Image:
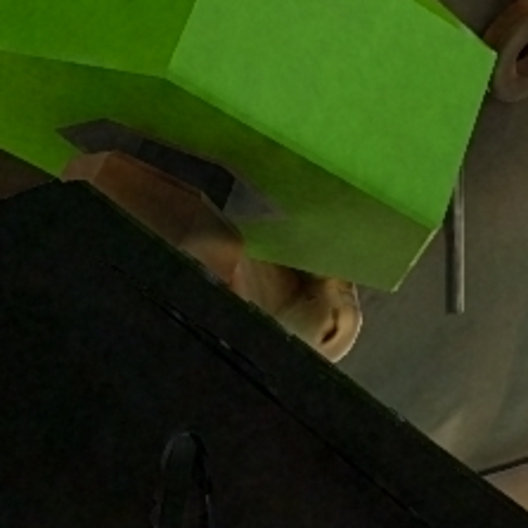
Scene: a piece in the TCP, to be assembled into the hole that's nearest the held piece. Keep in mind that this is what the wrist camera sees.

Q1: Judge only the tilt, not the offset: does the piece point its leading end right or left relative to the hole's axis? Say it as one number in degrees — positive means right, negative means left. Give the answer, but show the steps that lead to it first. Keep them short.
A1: Leading end at [162, 192]
10 mm back along its center line: [113, 285]
If it were straight, that would be at [122, 289]
The difference has a component of 9.8 px left
At about 10.67 px/mm, that's 9.8 / 10.67 = 0.9 mm
Its tail end leans asin(0.9 / 10) = 5° that way, so its leading end points right
So: 5
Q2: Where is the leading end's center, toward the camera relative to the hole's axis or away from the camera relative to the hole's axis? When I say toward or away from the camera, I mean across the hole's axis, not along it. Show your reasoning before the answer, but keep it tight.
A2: Leading end at [162, 192], hole at [171, 173]
Gap along the axis ≈ 2.5 mm
Pushed straight in, it lands at [171, 169]
Its miss has a component of 4.7 px toward the camera
Scale that way ≈ 2.48 px/mm
Offset = 4.7 / 2.48 = 1.9 mm
So: toward
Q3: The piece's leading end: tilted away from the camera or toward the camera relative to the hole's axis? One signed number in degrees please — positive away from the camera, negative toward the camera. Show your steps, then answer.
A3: Leading end at [162, 192]
10 mm back along its center line: [113, 285]
If it were straight, that would be at [122, 289]
The difference has a component of 0.2 px toward the camera
At about 1.67 px/mm, that's 0.2 / 1.67 = 0.1 mm
Its tail end leans asin(0.1 / 10) = 1° that way, so its leading end points away from the camera
So: 1
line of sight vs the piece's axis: 76 deg
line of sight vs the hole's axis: 76 deg
